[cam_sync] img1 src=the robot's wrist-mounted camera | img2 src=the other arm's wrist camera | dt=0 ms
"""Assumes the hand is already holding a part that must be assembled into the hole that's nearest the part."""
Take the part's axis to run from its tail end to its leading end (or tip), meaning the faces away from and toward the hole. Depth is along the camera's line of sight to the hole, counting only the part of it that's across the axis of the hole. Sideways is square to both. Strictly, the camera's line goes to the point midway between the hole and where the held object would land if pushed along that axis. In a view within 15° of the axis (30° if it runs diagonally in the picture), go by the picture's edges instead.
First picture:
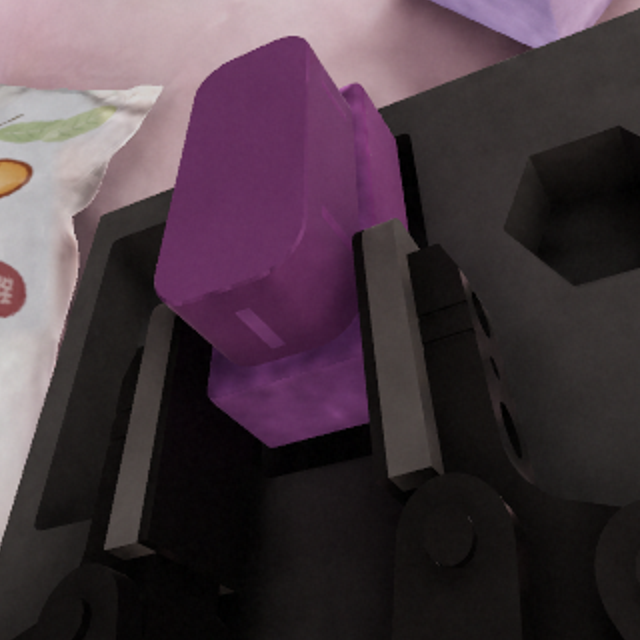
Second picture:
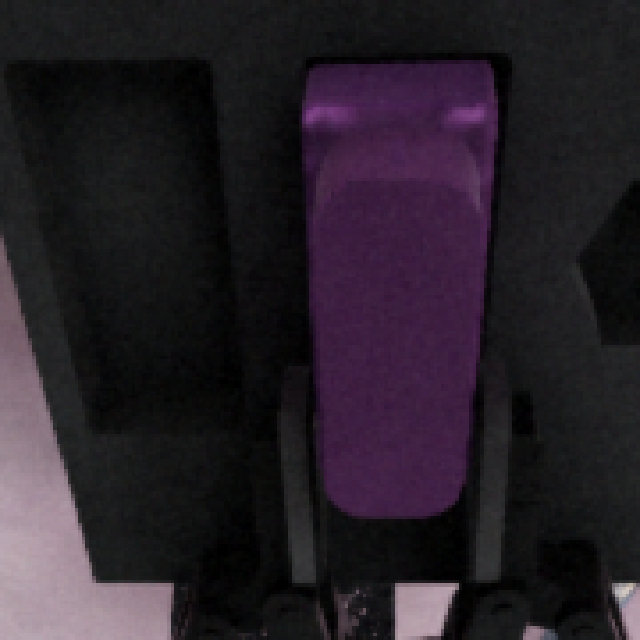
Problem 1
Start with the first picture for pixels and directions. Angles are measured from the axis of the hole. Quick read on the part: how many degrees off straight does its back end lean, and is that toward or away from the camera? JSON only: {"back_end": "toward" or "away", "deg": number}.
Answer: {"back_end": "away", "deg": 1.7}

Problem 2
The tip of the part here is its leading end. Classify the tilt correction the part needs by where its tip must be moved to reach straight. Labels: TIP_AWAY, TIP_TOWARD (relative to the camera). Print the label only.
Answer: TIP_AWAY

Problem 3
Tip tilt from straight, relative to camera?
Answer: 1.7° toward the camera.

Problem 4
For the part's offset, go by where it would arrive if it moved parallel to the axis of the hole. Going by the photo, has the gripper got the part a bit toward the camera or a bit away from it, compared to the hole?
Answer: A bit away from the camera, 1.6 mm.

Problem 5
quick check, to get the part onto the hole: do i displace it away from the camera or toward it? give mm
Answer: toward the camera, 1.6 mm
